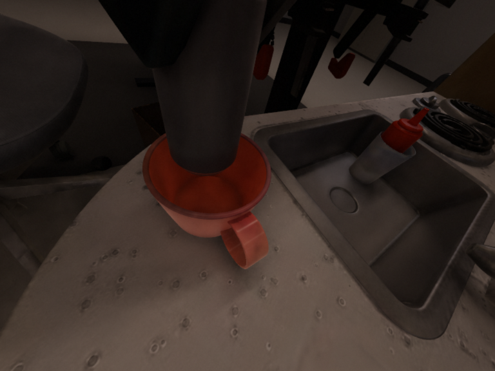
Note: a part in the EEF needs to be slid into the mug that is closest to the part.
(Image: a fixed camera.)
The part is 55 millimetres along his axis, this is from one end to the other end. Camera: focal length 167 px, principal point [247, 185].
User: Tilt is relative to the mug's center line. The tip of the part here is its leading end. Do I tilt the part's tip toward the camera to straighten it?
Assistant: No.
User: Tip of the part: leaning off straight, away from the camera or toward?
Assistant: Toward
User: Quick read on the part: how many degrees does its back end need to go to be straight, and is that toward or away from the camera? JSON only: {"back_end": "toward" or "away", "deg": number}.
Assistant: {"back_end": "toward", "deg": 2}
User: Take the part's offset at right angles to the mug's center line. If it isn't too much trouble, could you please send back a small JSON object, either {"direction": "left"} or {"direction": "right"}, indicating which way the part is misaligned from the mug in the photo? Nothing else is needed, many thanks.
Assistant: {"direction": "left"}
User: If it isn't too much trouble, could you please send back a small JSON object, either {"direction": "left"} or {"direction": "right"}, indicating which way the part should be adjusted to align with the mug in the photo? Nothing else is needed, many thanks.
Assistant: {"direction": "right"}
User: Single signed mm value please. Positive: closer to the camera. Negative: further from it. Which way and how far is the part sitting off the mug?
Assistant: -1.5
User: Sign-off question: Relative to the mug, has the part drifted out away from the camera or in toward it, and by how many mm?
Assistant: Out away from the camera, 1.5 mm
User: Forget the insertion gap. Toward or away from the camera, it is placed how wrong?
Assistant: Too far away from the camera
